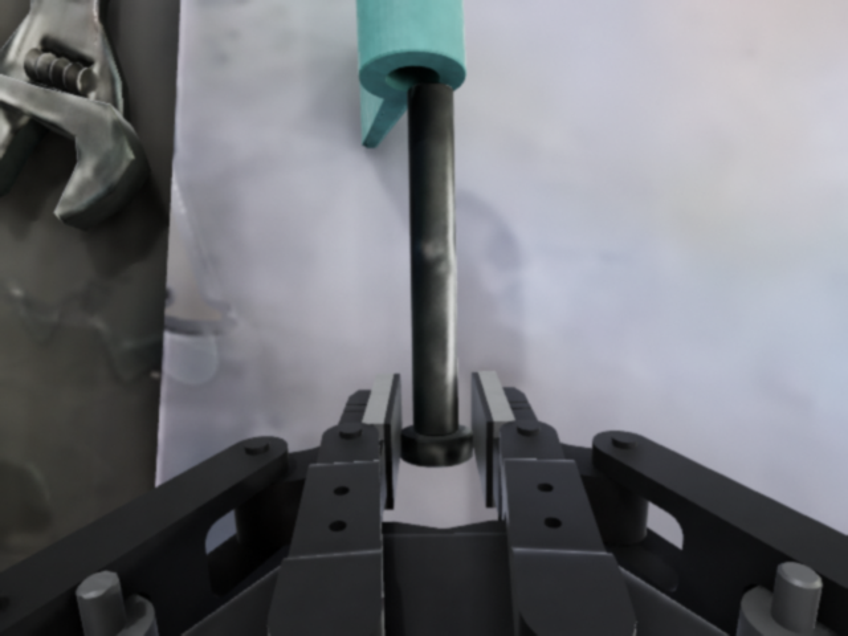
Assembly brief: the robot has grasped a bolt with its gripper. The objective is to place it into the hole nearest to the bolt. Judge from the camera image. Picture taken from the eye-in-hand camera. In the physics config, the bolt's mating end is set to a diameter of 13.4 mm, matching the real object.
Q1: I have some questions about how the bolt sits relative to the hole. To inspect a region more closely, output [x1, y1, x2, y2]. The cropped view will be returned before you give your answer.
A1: [270, 0, 560, 290]
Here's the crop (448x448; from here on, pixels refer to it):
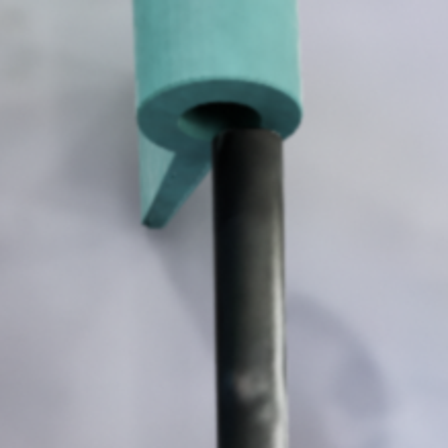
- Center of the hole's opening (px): (220, 122)
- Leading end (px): (247, 139)
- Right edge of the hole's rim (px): (261, 120)
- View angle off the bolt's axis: 69.7°
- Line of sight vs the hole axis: 64.3°
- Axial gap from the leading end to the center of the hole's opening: 1.6 mm
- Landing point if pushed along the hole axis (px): (246, 131)
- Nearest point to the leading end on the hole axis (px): (220, 131)
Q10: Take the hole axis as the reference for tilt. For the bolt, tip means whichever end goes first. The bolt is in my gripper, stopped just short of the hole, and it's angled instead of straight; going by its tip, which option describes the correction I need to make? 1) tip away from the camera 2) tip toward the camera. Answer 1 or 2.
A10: 1
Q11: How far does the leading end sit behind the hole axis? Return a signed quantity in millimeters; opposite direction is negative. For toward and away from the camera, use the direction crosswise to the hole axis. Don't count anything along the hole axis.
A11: +3.9
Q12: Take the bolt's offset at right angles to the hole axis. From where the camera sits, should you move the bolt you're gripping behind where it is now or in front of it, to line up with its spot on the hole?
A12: In front
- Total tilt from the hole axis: 4.6°
